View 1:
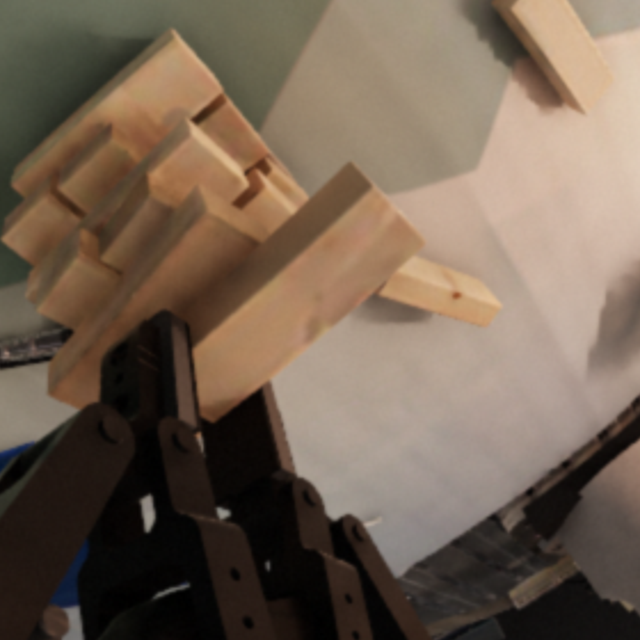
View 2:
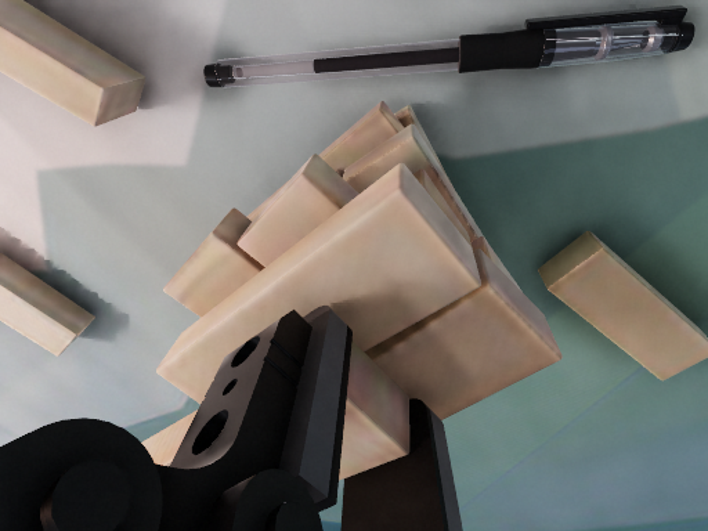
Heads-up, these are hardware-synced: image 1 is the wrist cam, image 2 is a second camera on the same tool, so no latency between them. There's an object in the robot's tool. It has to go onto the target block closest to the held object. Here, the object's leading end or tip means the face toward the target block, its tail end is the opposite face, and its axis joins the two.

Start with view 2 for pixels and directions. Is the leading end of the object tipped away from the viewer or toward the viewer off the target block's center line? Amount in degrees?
0°

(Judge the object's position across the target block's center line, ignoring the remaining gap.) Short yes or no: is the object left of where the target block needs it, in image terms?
Yes

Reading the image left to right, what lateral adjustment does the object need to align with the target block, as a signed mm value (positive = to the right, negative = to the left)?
+1.5 mm

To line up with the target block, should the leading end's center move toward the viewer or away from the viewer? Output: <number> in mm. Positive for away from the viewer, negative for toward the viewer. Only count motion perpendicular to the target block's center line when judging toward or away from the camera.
-31.4

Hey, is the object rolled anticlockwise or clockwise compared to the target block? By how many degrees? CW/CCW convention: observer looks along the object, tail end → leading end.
Clockwise, 2°
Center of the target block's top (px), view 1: (235, 370)
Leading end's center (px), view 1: (271, 285)
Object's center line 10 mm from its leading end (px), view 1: (281, 309)
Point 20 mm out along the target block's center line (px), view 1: (250, 420)
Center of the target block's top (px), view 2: (296, 335)
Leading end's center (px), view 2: (259, 422)
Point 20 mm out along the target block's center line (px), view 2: (269, 413)
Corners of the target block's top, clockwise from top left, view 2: (150, 372), (401, 184), (486, 287), (231, 429)
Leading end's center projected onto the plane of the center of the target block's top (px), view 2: (260, 419)
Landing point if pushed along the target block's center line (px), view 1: (270, 283)

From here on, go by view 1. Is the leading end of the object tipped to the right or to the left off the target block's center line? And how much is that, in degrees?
0°

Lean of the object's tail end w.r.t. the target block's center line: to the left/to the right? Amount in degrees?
0°
